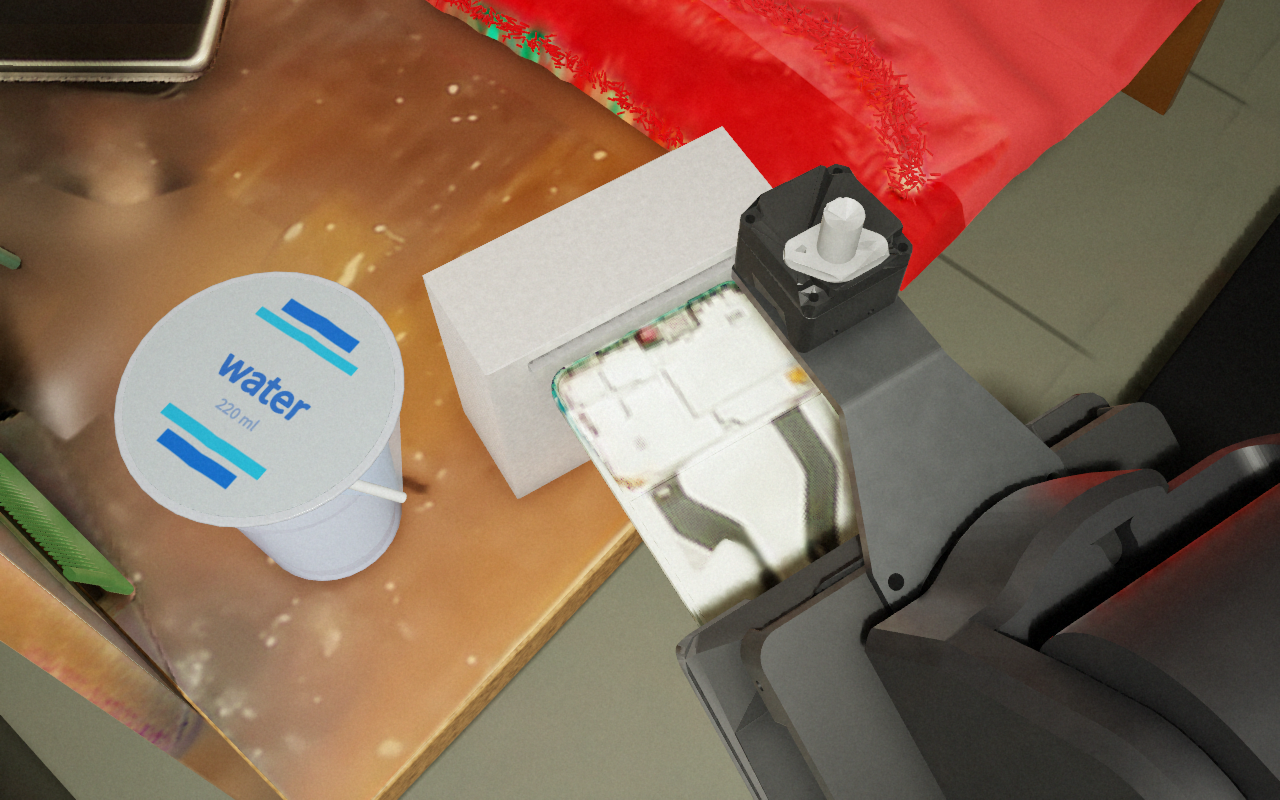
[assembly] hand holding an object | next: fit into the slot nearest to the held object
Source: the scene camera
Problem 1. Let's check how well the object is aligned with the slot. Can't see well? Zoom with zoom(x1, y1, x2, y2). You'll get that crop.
zoom(400, 210, 870, 680)
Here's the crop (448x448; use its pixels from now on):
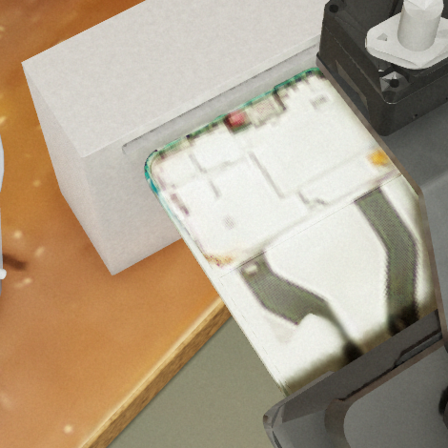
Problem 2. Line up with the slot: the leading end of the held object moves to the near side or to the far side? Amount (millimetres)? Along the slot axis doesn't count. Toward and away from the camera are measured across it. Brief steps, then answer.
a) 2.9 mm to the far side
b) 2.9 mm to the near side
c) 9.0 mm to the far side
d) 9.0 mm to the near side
Leading end at (232, 111), slot at (223, 97)
Gap along the axis ≈ 1.0 mm
Pushed straight in, it lands at (230, 109)
Its miss has a component of 13.0 px to the far side
Scale that way ≈ 1.45 px/mm
Offset = 13.0 / 1.45 = 9.0 mm
Answer: d
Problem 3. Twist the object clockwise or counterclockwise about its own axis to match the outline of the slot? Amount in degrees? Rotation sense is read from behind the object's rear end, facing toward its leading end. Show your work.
Across its leading end, its midline runs from (144, 157) to (315, 66)
Matched to the slot, that would run from (144, 158) to (315, 66)
So it's rolled about 1° clockwise
Answer: 1 deg counterclockwise
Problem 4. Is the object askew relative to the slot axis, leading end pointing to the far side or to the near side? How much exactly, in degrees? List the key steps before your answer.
Leading end at (232, 111)
50 mm back along its center line: (318, 236)
If it were straight, that would be at (317, 232)
The difference has a component of 3.5 px to the far side
At about 1.13 px/mm, that's 3.5 / 1.13 = 3.1 mm
Its rear end leans asin(3.1 / 50) = 4° that way, so its leading end points to the near side
Answer: 4 deg to the near side
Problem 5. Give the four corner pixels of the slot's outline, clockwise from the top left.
(121, 145), (321, 40), (321, 52), (123, 156)
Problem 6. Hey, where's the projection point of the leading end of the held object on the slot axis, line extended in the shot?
(225, 100)
